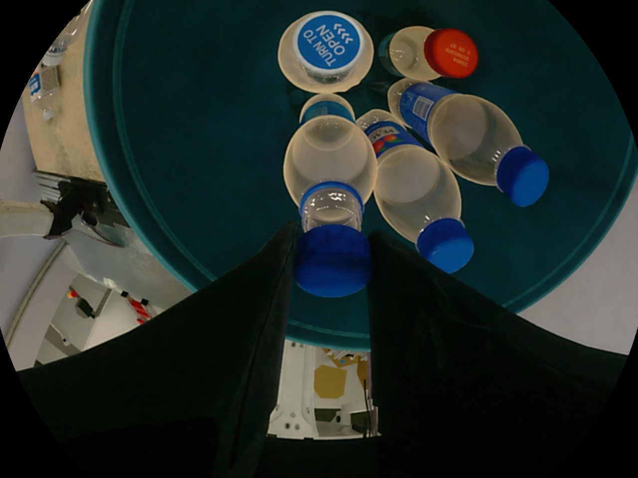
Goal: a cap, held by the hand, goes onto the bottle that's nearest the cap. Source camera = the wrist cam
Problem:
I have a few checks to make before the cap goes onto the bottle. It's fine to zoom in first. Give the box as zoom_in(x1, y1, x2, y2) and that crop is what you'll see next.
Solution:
zoom_in(280, 190, 420, 330)
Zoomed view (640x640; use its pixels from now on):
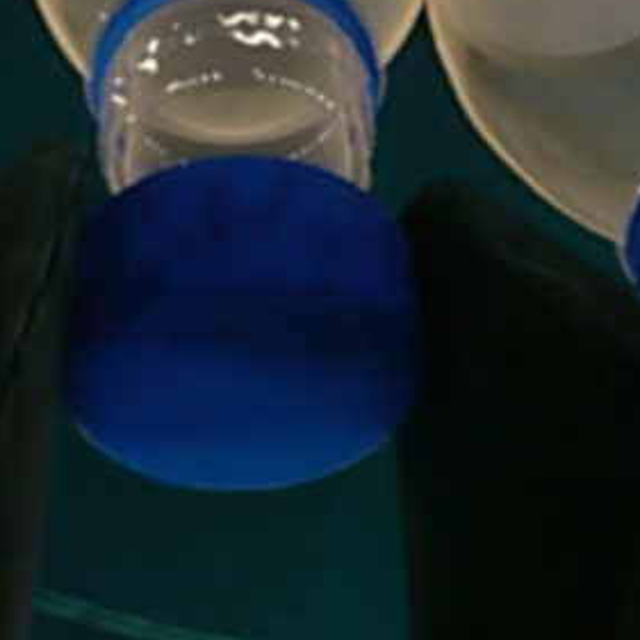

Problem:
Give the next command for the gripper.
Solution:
Move the cap 2.1 mm closer to the camera. Then slide it straight on.

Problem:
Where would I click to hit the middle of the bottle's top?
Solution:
(238, 175)

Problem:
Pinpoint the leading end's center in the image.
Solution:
(238, 285)

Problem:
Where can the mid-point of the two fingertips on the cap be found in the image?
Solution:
(265, 139)

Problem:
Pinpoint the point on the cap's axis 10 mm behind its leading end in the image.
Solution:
(243, 375)

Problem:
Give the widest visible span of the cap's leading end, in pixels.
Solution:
344

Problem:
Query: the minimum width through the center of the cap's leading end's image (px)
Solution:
234

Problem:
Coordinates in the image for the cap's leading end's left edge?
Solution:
(67, 292)

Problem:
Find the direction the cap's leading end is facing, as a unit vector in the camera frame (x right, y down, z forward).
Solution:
[0.00, -0.70, 0.72]

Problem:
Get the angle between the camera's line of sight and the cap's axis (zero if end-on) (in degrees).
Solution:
48

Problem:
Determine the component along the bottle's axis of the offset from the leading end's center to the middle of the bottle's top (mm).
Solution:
12.4

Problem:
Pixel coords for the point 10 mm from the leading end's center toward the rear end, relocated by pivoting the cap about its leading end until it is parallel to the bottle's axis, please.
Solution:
(240, 374)

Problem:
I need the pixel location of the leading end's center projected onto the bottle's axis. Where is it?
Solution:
(241, 268)

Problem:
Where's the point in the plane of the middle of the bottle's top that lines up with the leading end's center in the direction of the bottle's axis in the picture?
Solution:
(235, 192)
